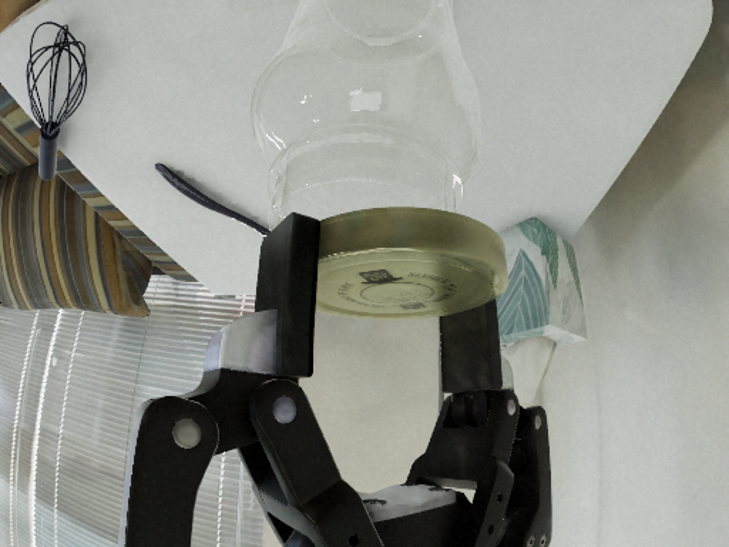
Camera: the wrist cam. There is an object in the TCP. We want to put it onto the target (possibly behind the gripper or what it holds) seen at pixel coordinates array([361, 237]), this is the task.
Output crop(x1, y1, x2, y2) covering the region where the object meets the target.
crop(160, 90, 570, 500)
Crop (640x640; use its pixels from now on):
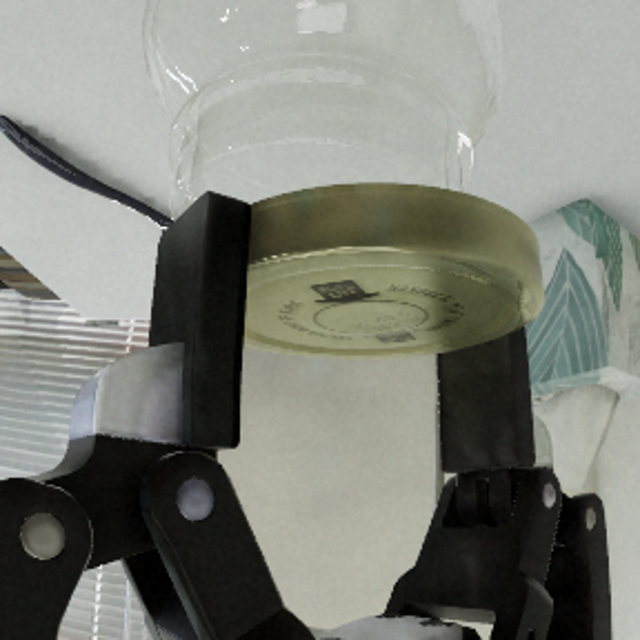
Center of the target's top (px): (315, 229)
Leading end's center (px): (367, 267)
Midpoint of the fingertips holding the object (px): (365, 242)
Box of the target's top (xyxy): [170, 138, 464, 288]
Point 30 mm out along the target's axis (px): (306, 377)
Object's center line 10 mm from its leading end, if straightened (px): (366, 316)
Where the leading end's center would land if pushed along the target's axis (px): (368, 233)
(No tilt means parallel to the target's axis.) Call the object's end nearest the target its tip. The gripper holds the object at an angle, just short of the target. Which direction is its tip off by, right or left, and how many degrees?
Left, 3 degrees
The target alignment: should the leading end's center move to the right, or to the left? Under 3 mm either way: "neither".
Left
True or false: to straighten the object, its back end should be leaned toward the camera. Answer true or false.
true
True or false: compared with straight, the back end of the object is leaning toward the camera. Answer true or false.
false
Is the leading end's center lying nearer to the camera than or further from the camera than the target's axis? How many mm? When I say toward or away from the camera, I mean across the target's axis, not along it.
0.6 mm further
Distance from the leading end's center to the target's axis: 10.5 mm
